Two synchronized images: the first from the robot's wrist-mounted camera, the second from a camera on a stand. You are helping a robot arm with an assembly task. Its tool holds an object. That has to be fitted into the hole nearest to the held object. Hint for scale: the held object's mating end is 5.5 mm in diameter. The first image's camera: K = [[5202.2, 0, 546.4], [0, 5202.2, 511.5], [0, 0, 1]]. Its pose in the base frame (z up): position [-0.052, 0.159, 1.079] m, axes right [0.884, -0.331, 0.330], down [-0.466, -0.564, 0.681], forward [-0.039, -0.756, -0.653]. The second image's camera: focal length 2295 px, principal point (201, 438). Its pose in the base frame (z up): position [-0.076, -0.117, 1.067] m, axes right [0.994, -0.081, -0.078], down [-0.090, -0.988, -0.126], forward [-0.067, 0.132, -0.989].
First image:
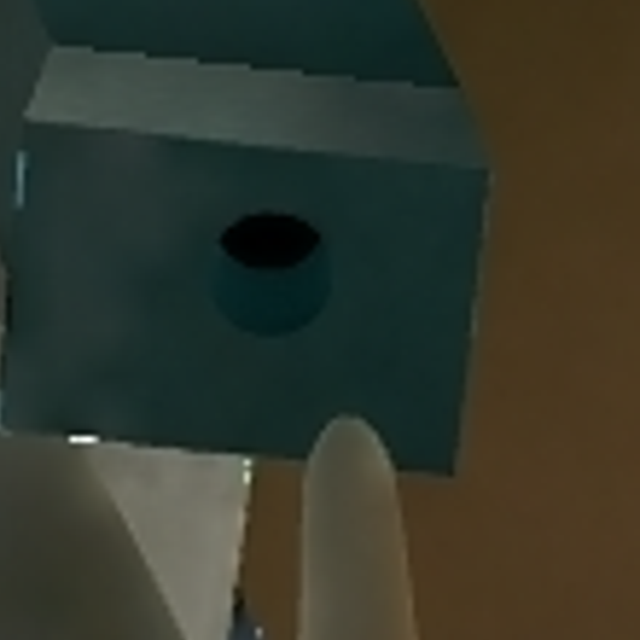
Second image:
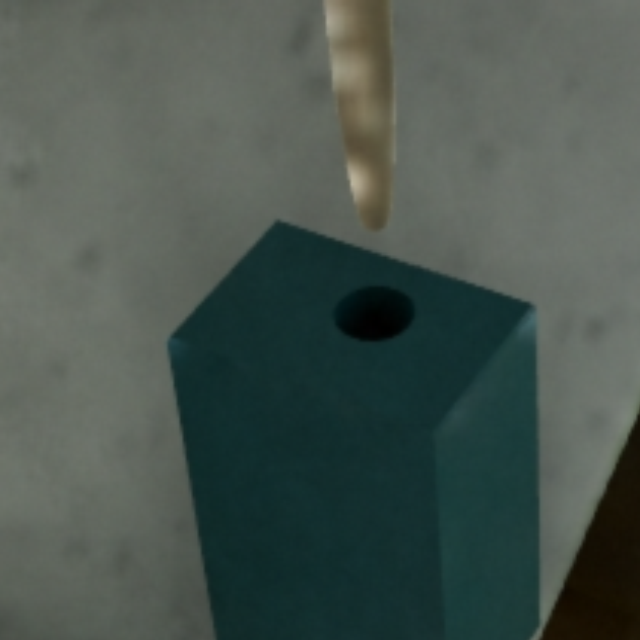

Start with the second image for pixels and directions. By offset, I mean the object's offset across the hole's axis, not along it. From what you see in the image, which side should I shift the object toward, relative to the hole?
The left
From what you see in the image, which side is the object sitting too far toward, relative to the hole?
The right
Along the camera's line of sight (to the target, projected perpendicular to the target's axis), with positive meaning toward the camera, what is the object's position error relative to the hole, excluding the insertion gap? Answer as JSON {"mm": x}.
{"mm": 8.5}
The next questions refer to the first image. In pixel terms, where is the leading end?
(347, 435)
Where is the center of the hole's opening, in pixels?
(270, 274)
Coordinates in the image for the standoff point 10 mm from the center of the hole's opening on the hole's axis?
(271, 297)
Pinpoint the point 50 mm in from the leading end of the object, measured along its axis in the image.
(356, 598)
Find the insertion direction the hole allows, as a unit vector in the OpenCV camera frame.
[-0.06, -0.19, 0.98]
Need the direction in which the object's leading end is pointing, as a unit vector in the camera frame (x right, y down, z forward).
[-0.05, -0.18, 0.98]
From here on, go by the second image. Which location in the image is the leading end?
(375, 226)
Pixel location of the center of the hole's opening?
(374, 313)
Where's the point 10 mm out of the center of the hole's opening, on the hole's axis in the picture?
(368, 233)
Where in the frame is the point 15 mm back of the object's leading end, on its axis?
(364, 88)
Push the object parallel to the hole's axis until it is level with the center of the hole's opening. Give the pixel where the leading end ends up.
(386, 372)
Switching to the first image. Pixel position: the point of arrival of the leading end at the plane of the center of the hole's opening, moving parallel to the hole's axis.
(342, 387)
